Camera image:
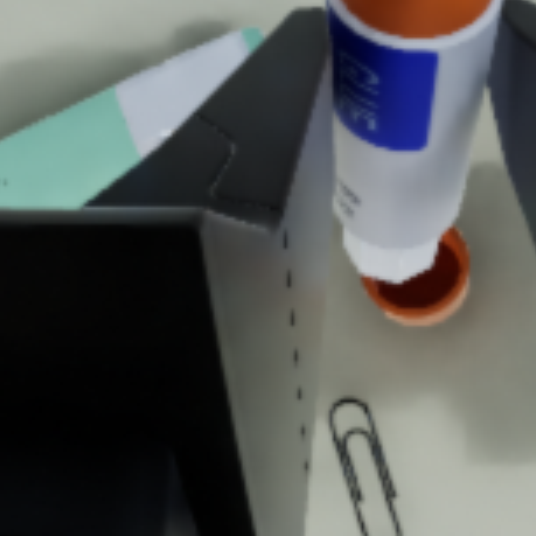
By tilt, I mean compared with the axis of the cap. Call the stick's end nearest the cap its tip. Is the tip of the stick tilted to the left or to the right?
The tip is tilted to the left.
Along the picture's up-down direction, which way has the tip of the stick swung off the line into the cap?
Downward
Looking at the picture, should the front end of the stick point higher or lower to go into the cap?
higher
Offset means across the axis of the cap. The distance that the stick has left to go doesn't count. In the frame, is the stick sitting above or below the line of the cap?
Above
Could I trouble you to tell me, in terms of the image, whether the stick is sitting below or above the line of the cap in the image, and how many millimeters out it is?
Above, 1.2 mm
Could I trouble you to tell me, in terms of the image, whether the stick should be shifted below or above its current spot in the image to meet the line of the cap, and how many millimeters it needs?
Below, 1.2 mm
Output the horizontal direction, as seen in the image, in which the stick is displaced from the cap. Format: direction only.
left
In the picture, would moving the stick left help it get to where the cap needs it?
No
